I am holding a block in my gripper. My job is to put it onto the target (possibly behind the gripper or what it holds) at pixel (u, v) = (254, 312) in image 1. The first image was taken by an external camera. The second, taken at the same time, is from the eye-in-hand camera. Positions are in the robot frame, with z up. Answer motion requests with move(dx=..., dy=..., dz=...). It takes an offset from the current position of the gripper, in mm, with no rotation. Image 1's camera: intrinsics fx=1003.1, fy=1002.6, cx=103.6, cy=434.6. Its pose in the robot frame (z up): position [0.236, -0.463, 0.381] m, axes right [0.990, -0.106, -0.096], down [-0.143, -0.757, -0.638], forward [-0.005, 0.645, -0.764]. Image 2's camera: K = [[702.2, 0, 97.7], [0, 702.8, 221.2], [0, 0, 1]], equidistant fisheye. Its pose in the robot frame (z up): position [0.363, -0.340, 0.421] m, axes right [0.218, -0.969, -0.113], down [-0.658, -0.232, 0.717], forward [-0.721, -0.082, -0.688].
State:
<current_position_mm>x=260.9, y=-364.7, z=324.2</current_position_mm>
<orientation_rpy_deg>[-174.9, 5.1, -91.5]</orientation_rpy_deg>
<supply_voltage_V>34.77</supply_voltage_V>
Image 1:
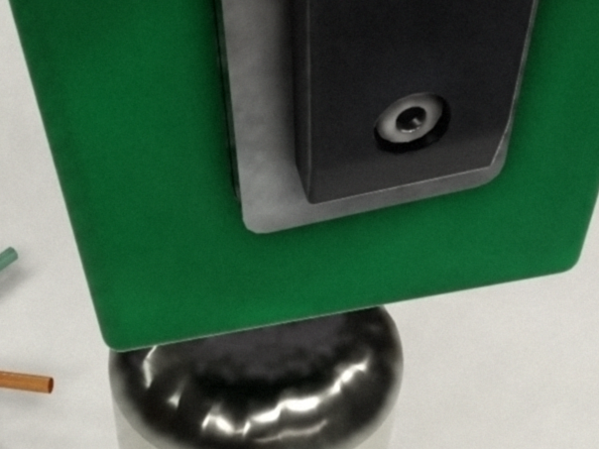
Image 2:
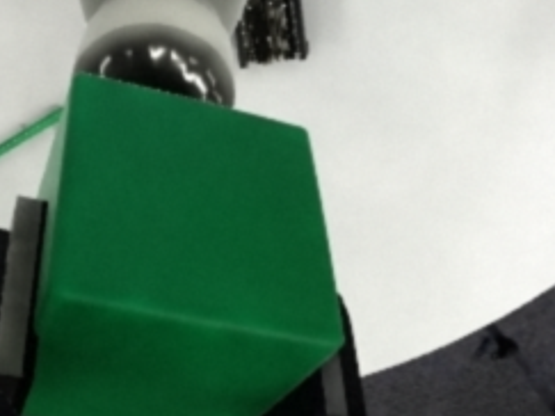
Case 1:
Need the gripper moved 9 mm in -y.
move(dx=0.0, dy=-9.0, dz=0.0)
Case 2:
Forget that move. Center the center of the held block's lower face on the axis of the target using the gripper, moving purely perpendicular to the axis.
move(dx=-3.8, dy=2.3, dz=0.0)
